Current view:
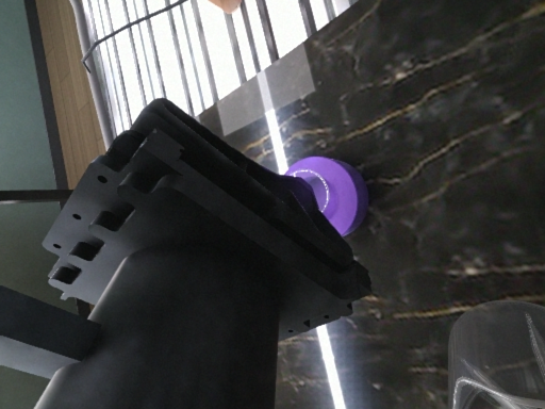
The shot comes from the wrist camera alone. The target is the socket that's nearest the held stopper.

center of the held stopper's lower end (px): (305,194)
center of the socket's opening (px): (313,200)
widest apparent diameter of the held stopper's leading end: 52 px
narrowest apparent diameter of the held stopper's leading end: 47 px
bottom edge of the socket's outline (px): (315,225)
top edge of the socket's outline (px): (311,176)
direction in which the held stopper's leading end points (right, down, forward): [0.51, -0.19, 0.84]
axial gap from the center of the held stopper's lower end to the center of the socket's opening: 15 mm
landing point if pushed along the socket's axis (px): (313,193)

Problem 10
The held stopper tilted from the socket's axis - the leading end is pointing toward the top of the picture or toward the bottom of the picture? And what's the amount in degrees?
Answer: 8° up

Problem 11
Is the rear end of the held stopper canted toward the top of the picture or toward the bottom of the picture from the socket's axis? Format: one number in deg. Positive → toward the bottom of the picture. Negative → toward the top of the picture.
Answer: 8
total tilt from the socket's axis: 8°
